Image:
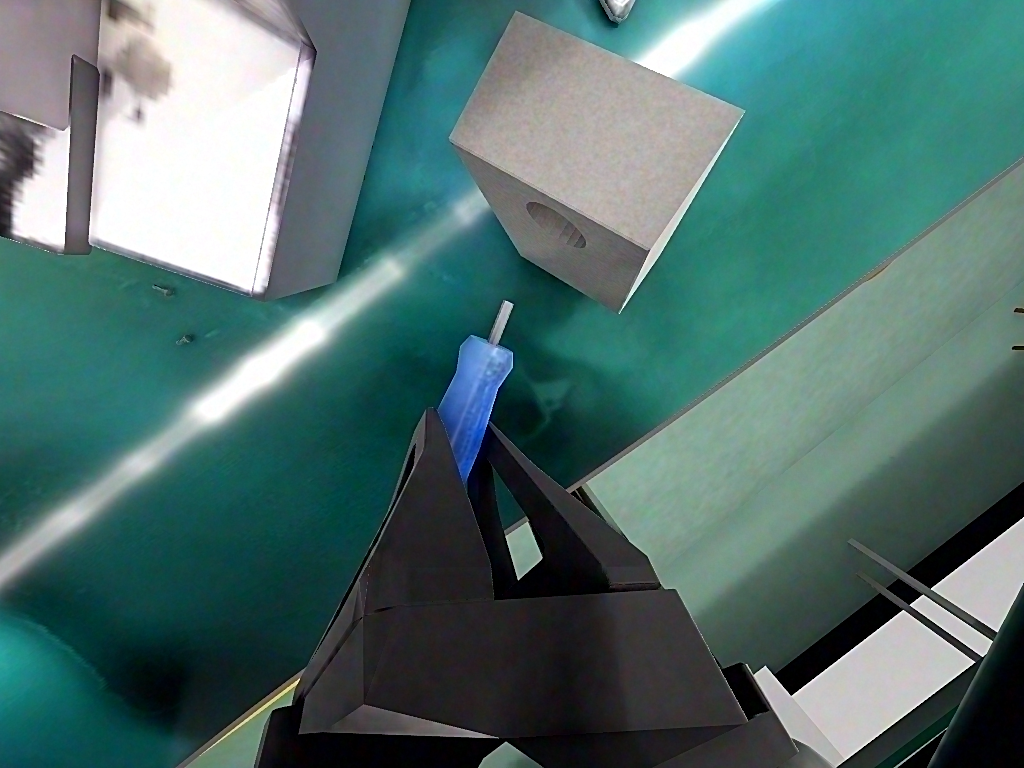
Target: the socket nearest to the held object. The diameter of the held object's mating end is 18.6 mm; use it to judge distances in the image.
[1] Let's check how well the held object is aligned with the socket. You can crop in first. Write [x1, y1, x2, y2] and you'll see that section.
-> [250, 100, 640, 490]
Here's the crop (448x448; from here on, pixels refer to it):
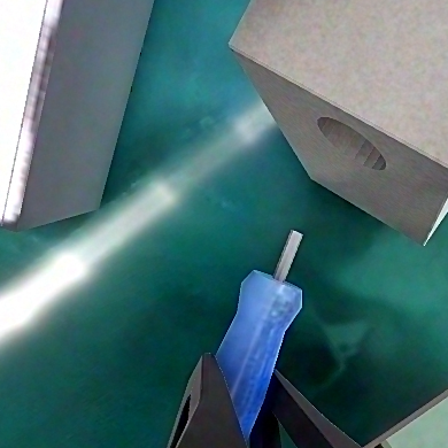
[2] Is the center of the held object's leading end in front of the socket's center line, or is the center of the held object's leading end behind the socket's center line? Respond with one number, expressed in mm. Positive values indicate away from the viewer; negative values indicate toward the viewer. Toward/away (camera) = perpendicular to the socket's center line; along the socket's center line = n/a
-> 0.6
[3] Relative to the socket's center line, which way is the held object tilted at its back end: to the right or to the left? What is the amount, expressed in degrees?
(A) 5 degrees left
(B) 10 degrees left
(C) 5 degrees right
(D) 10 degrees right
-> D
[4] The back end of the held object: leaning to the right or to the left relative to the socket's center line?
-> Right
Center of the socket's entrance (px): (351,145)
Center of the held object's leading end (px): (297,232)
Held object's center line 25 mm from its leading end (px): (267,306)
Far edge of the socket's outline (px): (345,154)
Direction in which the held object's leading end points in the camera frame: [0.38, -0.91, -0.18]
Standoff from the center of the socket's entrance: 29.6 mm
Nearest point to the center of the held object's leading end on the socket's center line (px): (297,232)
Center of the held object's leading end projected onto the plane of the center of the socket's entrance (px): (350,145)
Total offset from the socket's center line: 0.6 mm
